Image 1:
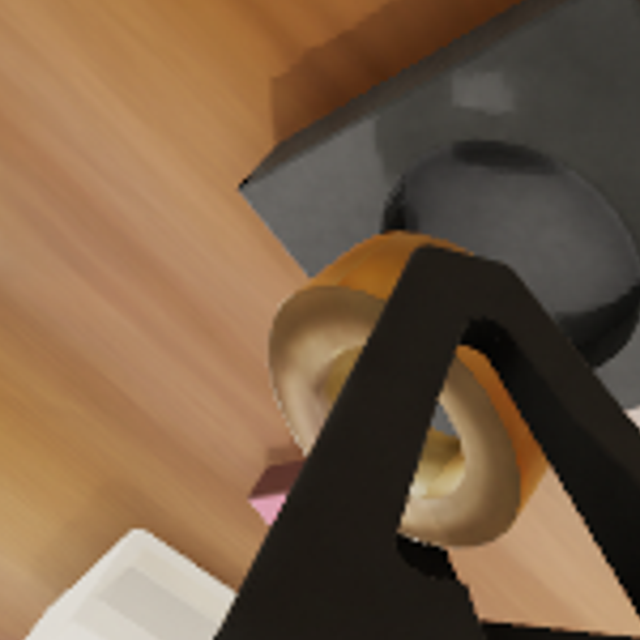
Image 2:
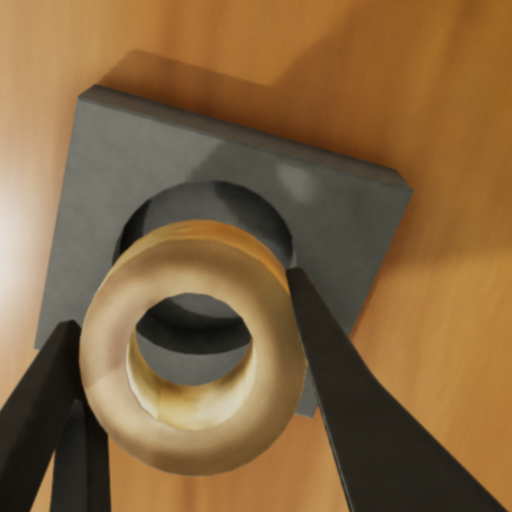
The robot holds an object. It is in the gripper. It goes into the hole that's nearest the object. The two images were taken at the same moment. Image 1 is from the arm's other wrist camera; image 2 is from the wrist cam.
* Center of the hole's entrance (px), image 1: (508, 272)
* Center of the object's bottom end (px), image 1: (442, 369)
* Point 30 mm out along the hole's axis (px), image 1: (455, 381)
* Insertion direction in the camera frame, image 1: [0.30, -0.65, 0.69]
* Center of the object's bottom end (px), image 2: (192, 327)
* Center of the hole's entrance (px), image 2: (202, 273)
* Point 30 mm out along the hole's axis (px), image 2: (194, 340)
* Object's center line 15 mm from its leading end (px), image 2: (183, 358)
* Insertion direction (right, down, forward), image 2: [0.04, -0.40, 0.92]
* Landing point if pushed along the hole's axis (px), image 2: (201, 264)
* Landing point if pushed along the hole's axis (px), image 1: (496, 262)
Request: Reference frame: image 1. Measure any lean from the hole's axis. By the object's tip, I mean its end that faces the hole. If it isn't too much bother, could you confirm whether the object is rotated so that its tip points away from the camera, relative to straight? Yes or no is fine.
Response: Yes
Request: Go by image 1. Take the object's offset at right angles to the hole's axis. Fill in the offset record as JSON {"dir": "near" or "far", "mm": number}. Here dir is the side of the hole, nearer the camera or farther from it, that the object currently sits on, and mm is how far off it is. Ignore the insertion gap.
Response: {"dir": "near", "mm": 1}
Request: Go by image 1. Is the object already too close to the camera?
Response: Yes
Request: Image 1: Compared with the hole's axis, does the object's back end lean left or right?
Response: Left
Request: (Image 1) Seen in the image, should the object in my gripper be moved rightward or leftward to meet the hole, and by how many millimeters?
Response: Rightward, 3 mm
